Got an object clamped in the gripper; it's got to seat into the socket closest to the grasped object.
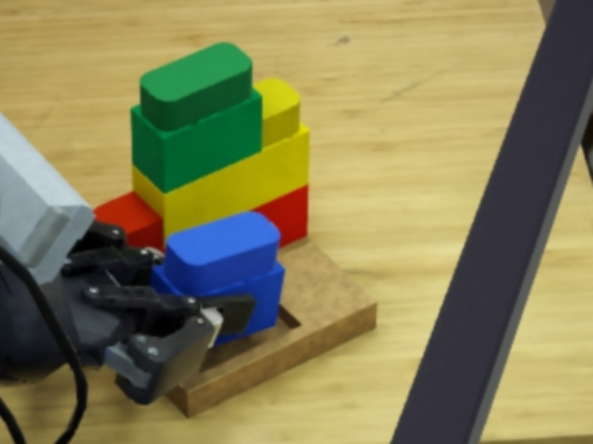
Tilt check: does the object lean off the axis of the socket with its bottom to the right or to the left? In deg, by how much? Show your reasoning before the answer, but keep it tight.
Bottom at (210, 325)
50 mm back along its center line: (222, 250)
If it were straight, that would be at (209, 253)
The difference has a component of 12.1 px to the right
At about 1.96 px/mm, that's 12.1 / 1.96 = 6.2 mm
Its tail end leans asin(6.2 / 50) = 7° that way, so its bottom points to the left
So: left, 7°
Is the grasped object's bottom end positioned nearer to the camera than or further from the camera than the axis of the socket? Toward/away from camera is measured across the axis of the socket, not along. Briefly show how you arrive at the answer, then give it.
Bottom at (210, 325), socket at (233, 331)
Gap along the axis ≈ 6.7 mm
Pushed straight in, it lands at (210, 334)
Its miss has a component of 3.0 px nearer to the camera
Scale that way ≈ 1.3 px/mm
Offset = 3.0 / 1.3 = 2.3 mm
So: nearer
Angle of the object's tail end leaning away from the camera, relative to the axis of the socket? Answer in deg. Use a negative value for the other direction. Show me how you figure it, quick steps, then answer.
Bottom at (210, 325)
50 mm back along its center line: (222, 250)
If it were straight, that would be at (209, 253)
The difference has a component of 4.2 px further from the camera
At about 1.29 px/mm, that's 4.2 / 1.29 = 3.3 mm
Its tail end leans asin(3.3 / 50) = 4° that way, so its bottom points nearer to the camera
So: 4
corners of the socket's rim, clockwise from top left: (164, 337), (266, 290), (302, 325), (200, 373)
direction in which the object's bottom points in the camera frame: [-0.14, 0.79, 0.59]
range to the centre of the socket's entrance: 140.7 cm
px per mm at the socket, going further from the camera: 1.3
